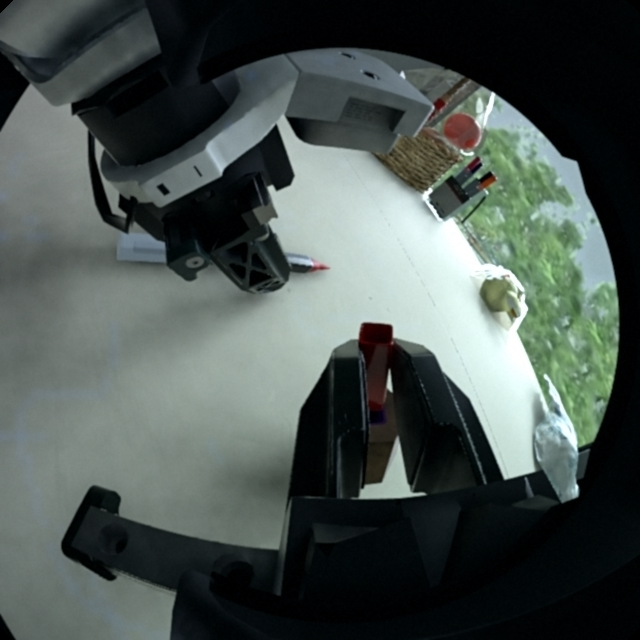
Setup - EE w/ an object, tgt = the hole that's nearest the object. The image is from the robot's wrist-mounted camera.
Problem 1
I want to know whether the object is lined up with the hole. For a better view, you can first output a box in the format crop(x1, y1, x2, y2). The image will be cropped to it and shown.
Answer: crop(290, 310, 440, 460)
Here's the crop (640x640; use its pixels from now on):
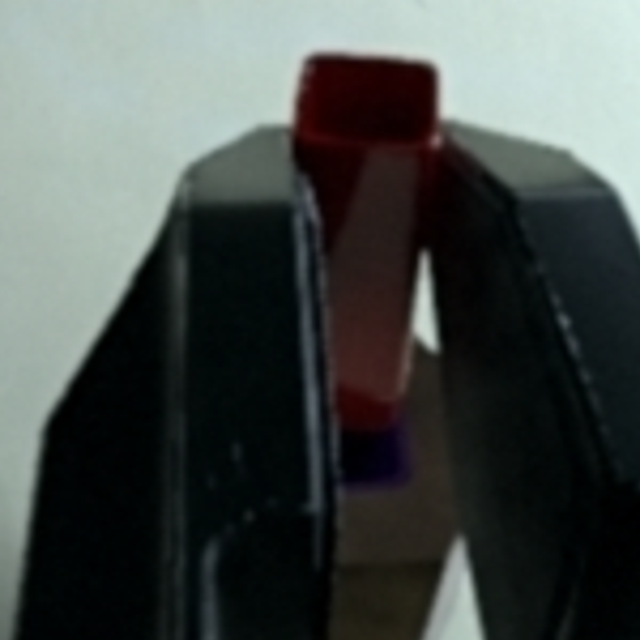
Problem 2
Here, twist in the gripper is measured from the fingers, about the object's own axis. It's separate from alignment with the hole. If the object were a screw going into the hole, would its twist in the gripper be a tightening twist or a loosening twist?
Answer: It would be a tightening twist of 10 degrees.
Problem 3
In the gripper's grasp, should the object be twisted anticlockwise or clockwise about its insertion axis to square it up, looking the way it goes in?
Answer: Anticlockwise
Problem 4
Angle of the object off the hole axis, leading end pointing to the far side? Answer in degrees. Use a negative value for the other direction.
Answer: 4
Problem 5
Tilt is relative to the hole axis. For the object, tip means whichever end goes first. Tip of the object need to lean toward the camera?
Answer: Yes
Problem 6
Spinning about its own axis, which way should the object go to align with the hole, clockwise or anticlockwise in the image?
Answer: It should go anticlockwise.
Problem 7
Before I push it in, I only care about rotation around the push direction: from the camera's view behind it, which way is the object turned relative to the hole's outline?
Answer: Clockwise
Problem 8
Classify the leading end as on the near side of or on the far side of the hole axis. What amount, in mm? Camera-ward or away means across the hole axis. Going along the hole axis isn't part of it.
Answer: near side, 0.2 mm
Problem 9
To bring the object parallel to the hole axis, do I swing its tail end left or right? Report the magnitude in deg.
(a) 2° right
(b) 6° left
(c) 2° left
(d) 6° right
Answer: a
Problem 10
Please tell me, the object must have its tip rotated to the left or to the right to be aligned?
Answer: To the left.
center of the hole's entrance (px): (331, 432)
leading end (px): (344, 389)
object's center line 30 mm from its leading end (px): (364, 148)
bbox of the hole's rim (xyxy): [262, 382, 404, 485]
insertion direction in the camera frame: [0.01, 0.83, 0.55]
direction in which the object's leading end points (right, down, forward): [0.06, 0.80, 0.60]
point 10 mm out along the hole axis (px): (341, 363)
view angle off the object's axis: 38°
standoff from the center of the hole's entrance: 6.7 mm
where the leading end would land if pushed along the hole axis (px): (337, 434)
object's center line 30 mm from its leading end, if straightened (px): (380, 133)
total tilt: 4°
